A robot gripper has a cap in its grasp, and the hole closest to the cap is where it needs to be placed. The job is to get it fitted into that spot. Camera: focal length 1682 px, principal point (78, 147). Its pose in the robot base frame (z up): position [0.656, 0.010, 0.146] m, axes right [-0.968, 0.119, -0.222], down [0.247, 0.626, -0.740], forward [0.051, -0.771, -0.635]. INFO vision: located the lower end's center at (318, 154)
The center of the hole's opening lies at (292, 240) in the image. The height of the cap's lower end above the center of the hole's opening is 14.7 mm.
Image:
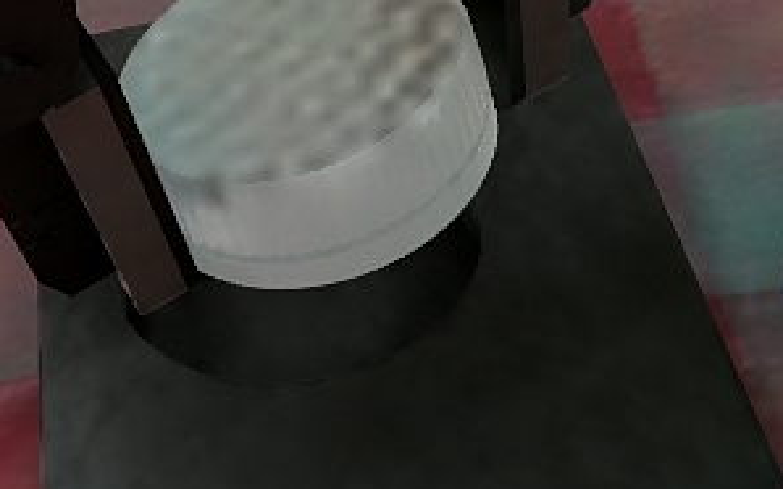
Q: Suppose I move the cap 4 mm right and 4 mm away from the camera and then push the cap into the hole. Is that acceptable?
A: No. That move goes the wrong way. Tilt the cap's upper end 7 degrees right, pivoting on its lower end. Move the cap 4 mm left and 4 mm away from the camera. Then push it straight in.
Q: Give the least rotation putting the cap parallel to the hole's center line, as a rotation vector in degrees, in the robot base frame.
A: [0, -7, 0]
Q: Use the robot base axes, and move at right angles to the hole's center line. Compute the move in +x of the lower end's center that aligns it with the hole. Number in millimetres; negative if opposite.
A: 4
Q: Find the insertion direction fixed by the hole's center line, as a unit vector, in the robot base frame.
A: [0.00, 0.00, -1.00]
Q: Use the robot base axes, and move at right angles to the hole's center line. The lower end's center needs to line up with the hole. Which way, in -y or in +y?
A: -y
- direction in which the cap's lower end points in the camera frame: [0.34, 0.70, 0.63]
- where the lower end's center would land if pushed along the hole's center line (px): (336, 256)
